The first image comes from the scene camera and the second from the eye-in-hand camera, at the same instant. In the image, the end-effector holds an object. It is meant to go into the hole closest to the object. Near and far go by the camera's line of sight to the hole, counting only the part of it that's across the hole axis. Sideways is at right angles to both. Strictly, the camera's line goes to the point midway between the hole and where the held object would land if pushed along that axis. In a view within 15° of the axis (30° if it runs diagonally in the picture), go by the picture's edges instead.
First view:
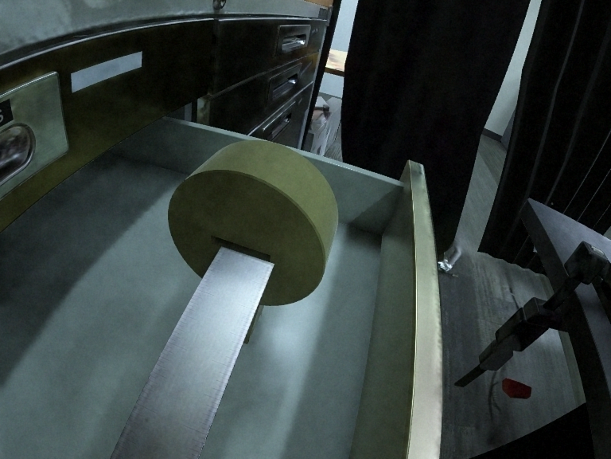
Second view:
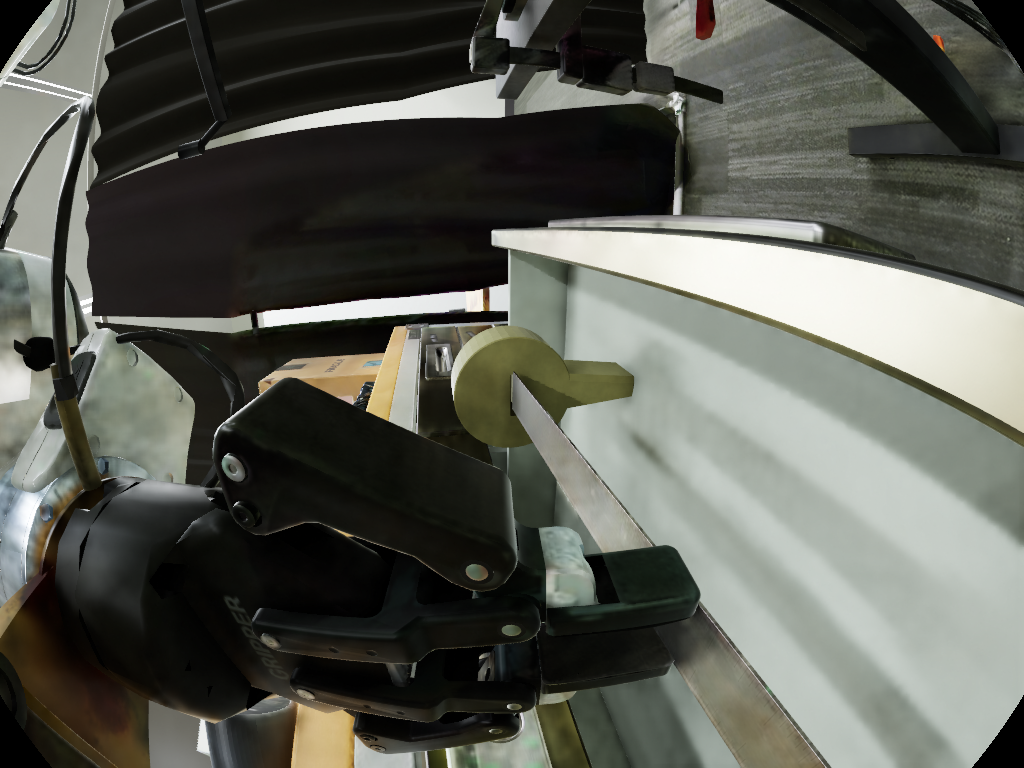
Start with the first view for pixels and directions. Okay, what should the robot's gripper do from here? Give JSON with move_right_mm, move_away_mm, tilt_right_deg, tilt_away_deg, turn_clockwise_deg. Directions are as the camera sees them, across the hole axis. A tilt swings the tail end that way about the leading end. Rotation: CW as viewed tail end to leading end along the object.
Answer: {"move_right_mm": -4.5, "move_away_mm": 2.9, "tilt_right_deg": -3, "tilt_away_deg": -2, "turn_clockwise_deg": -2}

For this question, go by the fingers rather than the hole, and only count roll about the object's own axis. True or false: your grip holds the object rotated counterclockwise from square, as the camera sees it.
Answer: False

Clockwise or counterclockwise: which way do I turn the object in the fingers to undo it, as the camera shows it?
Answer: counterclockwise
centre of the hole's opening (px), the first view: (239, 249)
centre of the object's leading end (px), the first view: (247, 255)
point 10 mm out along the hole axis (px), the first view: (230, 263)
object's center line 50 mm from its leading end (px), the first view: (200, 353)
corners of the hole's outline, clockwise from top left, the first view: (211, 235), (270, 255), (269, 263), (211, 243)
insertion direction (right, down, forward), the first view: [0.25, -0.59, 0.77]
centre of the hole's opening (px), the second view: (514, 395)
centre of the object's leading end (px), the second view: (513, 390)
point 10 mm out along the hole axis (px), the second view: (517, 401)
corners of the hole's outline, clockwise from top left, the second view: (510, 374), (518, 374), (517, 415), (510, 416)
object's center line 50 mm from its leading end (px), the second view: (535, 420)
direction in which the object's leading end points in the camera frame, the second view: [-0.23, -0.32, 0.92]
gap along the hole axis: 3 mm
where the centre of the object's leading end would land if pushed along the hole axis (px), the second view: (512, 388)
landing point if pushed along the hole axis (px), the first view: (250, 250)

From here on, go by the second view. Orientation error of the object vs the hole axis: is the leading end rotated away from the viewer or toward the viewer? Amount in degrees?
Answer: away, 1°

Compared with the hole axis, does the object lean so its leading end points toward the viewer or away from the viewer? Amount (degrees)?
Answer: away, 1°
